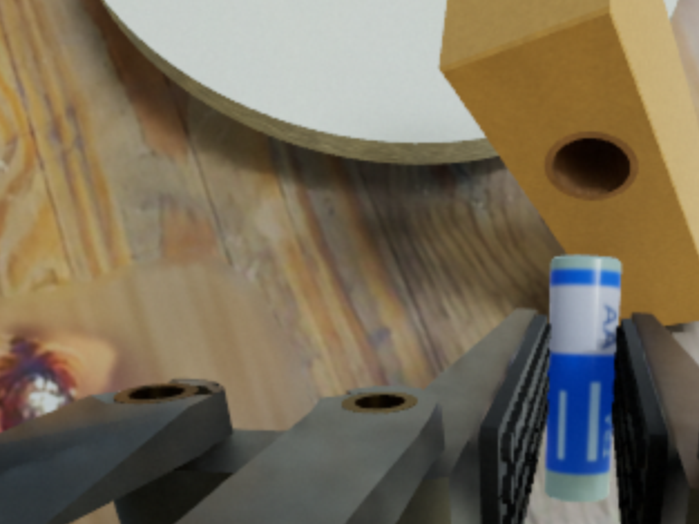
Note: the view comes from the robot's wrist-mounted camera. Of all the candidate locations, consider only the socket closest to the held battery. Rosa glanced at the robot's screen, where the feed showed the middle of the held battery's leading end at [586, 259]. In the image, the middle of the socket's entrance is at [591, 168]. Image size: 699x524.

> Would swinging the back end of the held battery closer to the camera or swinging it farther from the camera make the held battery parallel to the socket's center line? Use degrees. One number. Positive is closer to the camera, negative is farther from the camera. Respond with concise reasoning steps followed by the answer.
If it were straight, the held battery would be seen about 57° from end-on
It's seen about 84° from end-on
Its back end leans 84 - 57 = 27° farther from the camera, so its leading end points closer to the camera
Answer: 27

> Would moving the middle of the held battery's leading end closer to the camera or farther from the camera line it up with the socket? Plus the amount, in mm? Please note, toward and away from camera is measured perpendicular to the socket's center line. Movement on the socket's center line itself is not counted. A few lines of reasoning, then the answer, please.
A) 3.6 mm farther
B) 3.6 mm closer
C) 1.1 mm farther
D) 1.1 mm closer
Leading end at [586, 259], socket at [591, 168]
Gap along the axis ≈ 23.9 mm
Pushed straight in, it lands at [592, 155]
Its miss has a component of 12.6 px closer to the camera
Scale that way ≈ 3.54 px/mm
Offset = 12.6 / 3.54 = 3.6 mm
Answer: A

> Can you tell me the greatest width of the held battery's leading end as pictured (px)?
71 px

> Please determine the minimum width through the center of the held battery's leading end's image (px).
8 px

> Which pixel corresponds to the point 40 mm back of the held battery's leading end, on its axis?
[578, 458]

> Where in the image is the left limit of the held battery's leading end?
[550, 258]

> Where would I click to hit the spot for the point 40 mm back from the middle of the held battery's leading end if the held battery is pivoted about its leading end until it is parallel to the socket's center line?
[575, 453]

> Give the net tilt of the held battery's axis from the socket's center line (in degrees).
27 degrees
